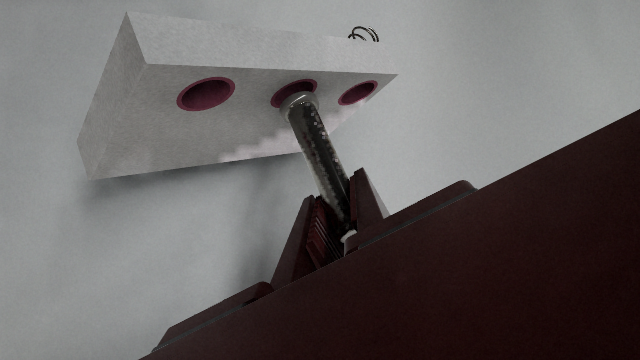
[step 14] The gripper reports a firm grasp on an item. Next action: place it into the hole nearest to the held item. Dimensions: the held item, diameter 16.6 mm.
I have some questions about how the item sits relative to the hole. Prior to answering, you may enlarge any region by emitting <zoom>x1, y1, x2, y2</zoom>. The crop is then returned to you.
<zoom>200, 20, 390, 210</zoom>
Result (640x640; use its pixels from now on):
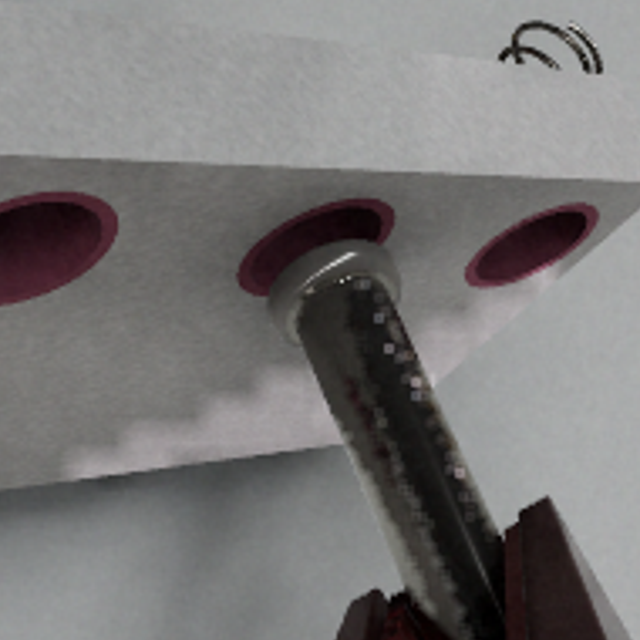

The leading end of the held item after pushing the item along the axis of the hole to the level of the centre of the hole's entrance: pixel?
[314, 249]

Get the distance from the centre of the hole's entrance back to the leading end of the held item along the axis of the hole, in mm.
5.0 mm

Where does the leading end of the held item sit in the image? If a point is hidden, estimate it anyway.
[330, 285]

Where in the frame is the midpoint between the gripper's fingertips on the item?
[496, 635]

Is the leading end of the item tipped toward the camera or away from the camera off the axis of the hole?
away

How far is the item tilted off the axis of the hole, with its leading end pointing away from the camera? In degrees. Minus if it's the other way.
+13

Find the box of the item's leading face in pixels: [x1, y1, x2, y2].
[264, 235, 395, 331]

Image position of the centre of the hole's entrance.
[316, 249]

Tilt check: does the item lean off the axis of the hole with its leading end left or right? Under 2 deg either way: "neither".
neither

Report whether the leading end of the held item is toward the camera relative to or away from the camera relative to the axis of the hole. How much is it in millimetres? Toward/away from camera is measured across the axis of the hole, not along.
toward, 0.2 mm

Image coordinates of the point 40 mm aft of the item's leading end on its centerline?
[453, 563]

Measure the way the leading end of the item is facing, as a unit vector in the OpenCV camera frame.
[-0.35, -0.83, 0.44]

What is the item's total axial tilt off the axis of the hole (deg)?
13 deg
